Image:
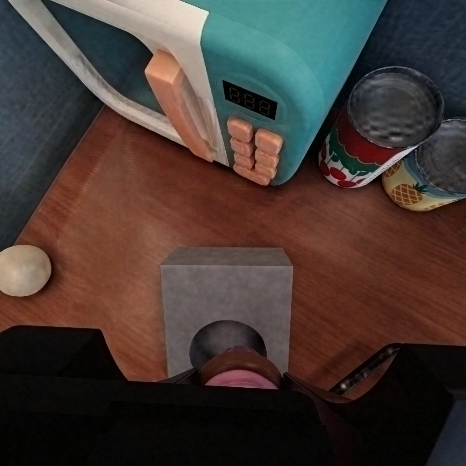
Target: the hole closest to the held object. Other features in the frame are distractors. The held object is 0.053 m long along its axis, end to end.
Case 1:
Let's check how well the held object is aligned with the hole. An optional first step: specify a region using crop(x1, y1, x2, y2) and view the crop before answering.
crop(160, 280, 340, 460)
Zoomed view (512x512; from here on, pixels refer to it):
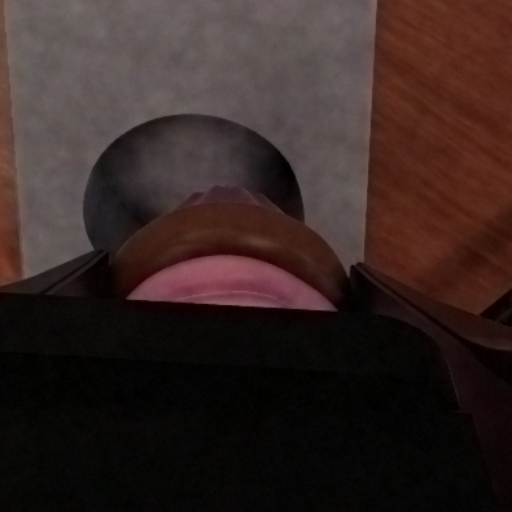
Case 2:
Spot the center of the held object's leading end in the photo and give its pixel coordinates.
[227, 232]
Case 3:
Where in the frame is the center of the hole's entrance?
[193, 214]
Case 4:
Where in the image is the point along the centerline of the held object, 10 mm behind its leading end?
[227, 266]
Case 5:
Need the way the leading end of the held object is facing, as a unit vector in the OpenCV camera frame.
[0.03, -0.23, 0.97]
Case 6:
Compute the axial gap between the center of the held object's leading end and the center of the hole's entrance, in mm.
5.8
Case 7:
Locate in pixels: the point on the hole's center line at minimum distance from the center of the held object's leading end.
[192, 232]
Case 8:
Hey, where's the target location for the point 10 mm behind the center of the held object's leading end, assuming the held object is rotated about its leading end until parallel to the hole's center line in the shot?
[227, 266]
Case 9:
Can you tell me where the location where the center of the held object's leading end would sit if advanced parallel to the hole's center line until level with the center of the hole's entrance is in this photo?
[228, 214]
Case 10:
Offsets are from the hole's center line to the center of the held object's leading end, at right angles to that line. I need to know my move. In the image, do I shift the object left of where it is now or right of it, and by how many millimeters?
Left of it, 8.3 mm
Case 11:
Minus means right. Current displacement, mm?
-8.3 mm
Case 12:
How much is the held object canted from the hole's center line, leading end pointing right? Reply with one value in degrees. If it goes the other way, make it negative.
-1
